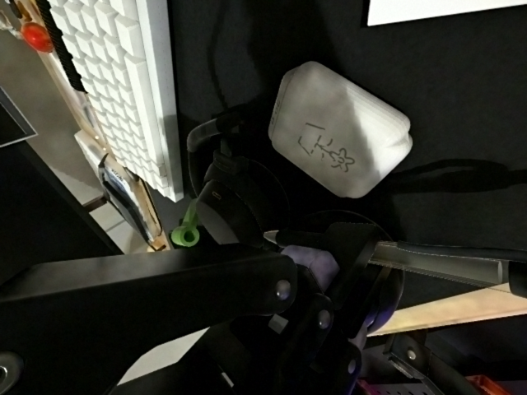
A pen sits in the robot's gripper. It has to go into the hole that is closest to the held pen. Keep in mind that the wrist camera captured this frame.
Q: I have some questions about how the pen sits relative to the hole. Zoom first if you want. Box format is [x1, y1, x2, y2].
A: [150, 140, 320, 310]
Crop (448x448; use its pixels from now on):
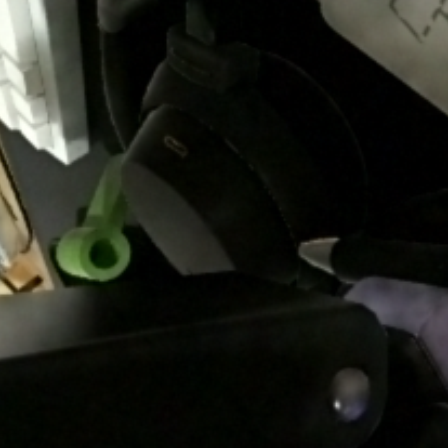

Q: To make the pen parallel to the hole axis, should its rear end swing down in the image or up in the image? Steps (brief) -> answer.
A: Leading end at (304, 250)
30 mm back along its center line: (384, 263)
If it were straight, that would be at (385, 254)
The difference has a component of 9.2 px down in the image
At about 4.58 px/mm, that's 9.2 / 4.58 = 2.0 mm
Its rear end leans asin(2.0 / 30) = 4° that way, so its leading end points up in the image
Answer: Up

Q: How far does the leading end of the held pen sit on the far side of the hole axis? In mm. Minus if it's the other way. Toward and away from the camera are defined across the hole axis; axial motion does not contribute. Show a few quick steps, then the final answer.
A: Leading end at (304, 250), hole at (105, 253)
Gap along the axis ≈ 155.0 mm
Pushed straight in, it lands at (107, 240)
Its miss has a component of 0.5 px away from the camera
Scale that way ≈ 2.09 px/mm
Offset = 0.5 / 2.09 = 0.2 mm
Answer: +0.2

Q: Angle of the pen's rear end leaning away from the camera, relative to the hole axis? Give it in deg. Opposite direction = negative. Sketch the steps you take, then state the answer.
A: If it were straight, the pen would be seen about 37° from end-on
It's seen about 37° from end-on
Its rear end leans 37 - 37 = 0°
Answer: 0
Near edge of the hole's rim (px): (89, 252)
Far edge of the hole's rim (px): (120, 254)
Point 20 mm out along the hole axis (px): (120, 255)
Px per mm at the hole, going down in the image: 2.2
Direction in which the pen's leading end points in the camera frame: [-0.58, 0.04, 0.81]
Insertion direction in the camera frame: [-0.60, 0.10, 0.80]
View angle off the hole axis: 19°
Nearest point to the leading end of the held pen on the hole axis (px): (301, 275)
